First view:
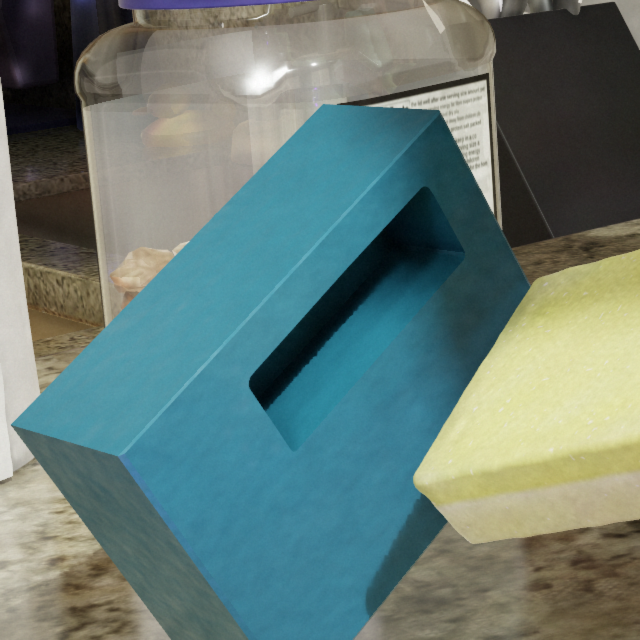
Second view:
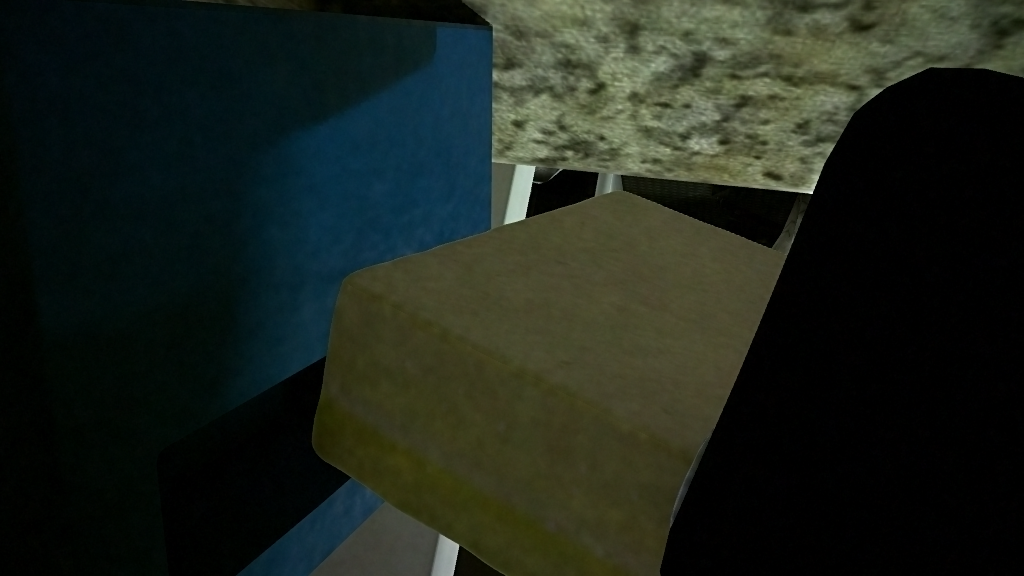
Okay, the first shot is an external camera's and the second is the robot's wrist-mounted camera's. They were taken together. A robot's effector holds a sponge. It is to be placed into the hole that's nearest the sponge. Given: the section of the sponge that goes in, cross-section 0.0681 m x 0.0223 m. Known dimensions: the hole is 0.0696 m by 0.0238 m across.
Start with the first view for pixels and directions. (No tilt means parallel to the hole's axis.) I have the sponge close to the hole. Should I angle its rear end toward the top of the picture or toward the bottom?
Bottom
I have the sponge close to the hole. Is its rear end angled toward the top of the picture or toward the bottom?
Top
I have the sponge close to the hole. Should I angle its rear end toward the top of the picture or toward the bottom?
Bottom
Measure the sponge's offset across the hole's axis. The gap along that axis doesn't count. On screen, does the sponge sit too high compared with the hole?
No
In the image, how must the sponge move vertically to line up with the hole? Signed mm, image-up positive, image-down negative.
+15 mm
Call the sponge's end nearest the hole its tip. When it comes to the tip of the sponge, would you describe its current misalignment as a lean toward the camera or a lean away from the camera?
Away
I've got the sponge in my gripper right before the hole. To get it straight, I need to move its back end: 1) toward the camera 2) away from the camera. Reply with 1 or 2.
2
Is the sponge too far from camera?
Yes
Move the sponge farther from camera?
No
